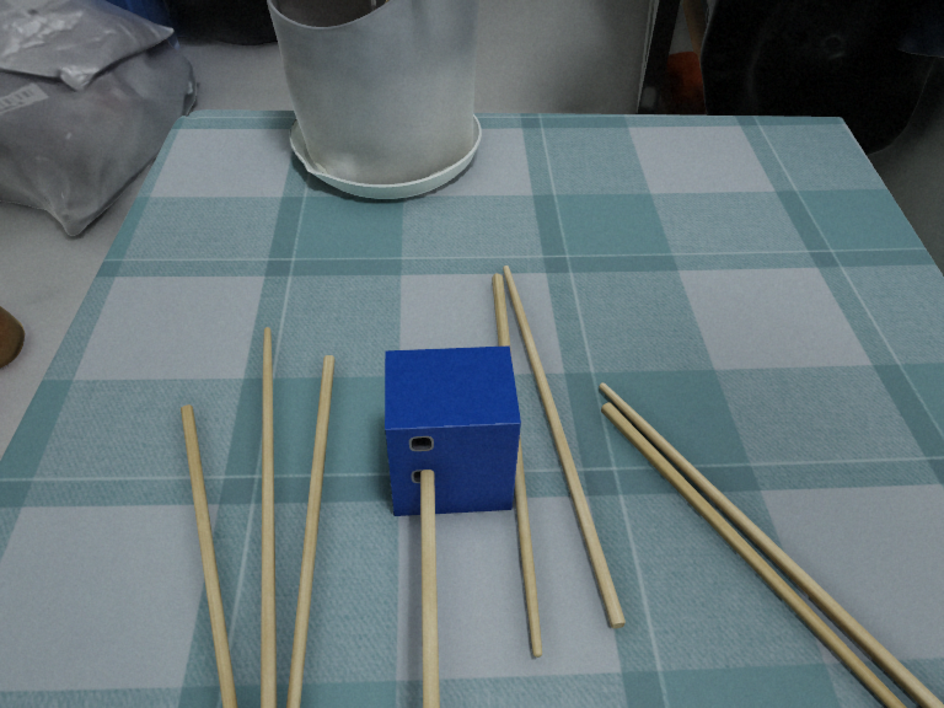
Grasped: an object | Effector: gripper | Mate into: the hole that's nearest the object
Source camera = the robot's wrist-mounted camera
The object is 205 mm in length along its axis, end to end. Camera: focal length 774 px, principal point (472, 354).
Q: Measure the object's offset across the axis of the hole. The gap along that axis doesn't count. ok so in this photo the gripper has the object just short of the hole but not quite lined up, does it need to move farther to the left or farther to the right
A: farther to the left
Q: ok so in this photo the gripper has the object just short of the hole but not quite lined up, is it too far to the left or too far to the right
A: too far to the right
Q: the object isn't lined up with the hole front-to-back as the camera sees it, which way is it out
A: forward, toward the camera
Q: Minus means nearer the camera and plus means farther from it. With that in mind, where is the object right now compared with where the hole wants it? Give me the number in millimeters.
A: -5.1 mm
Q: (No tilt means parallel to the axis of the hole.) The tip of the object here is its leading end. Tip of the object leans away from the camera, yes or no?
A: Yes
